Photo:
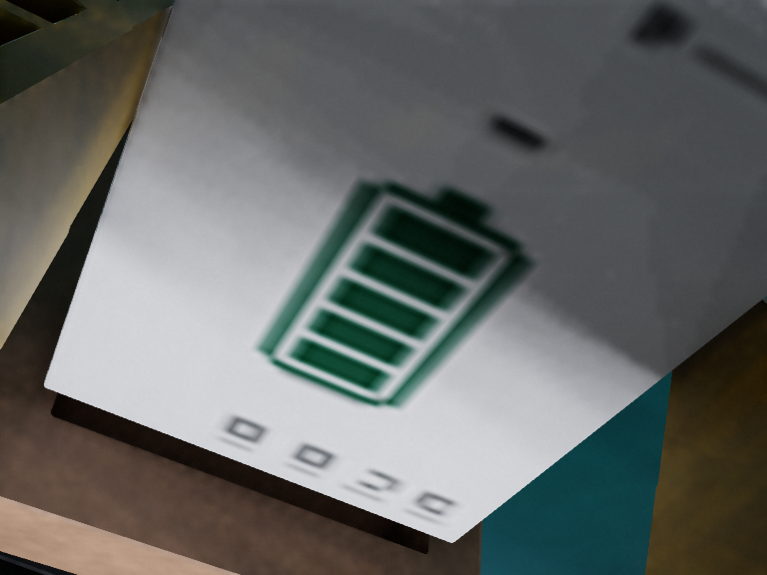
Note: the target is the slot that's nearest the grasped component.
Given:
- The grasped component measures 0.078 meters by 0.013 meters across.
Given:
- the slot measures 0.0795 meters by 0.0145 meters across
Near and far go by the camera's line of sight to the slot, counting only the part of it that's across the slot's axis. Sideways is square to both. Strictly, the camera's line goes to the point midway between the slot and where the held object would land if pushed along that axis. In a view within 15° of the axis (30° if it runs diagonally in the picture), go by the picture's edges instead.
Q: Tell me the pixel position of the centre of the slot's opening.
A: (263, 456)
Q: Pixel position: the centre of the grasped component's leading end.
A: (267, 440)
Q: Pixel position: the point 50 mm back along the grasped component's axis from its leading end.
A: (389, 276)
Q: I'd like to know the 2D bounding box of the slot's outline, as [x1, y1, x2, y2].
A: [49, 345, 432, 555]
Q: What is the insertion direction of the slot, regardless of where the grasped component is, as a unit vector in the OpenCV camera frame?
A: [-0.55, 0.48, 0.68]
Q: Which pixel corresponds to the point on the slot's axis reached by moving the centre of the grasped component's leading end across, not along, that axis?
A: (289, 437)
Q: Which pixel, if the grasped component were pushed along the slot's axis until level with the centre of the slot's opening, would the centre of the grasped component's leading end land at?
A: (241, 460)
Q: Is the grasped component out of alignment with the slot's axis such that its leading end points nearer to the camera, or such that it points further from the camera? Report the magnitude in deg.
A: further, 2°
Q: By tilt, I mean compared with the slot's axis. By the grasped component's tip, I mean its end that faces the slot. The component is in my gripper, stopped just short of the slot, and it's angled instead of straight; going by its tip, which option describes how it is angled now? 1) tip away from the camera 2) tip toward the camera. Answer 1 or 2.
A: 1
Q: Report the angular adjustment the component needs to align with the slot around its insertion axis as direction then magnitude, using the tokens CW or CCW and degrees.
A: CCW 5
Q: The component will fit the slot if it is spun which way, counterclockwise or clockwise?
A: counterclockwise
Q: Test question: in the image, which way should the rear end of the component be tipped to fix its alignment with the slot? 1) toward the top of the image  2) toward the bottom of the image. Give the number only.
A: 2
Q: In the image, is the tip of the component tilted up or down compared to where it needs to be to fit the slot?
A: down
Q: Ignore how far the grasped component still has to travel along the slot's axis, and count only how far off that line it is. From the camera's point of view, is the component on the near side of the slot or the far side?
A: The near side.
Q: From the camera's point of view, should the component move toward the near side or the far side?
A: Toward the far side.
